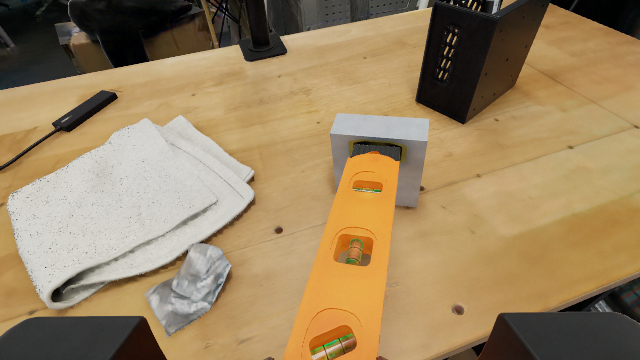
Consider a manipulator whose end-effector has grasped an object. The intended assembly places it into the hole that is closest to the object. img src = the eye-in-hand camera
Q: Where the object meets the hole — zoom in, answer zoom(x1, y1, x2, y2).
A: zoom(290, 70, 500, 280)
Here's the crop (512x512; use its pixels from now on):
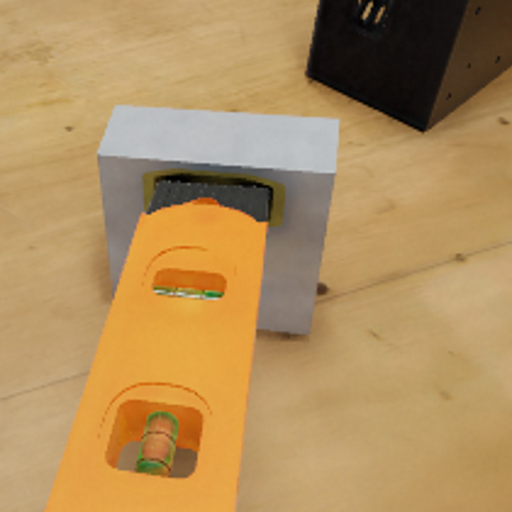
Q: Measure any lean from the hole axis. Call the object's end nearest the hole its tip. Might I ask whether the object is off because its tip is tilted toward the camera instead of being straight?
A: No
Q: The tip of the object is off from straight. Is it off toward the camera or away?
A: away
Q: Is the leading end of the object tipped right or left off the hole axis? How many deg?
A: 0°
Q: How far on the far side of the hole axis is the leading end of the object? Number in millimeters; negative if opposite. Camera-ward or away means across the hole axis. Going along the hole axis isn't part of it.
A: -6.0
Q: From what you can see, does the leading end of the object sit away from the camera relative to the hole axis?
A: No
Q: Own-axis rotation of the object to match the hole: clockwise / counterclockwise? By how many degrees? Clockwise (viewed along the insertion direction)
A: 0°
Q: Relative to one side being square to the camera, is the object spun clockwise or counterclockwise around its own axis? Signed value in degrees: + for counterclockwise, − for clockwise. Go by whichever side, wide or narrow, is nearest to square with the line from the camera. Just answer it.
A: 9
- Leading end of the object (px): (212, 193)
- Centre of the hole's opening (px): (212, 198)
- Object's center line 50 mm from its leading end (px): (193, 280)
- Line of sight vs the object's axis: 34°
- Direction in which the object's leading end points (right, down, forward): [0.25, -0.62, 0.75]
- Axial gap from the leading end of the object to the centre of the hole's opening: 3.9 mm
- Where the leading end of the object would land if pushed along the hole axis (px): (214, 186)
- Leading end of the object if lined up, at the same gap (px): (210, 205)
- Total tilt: 8°
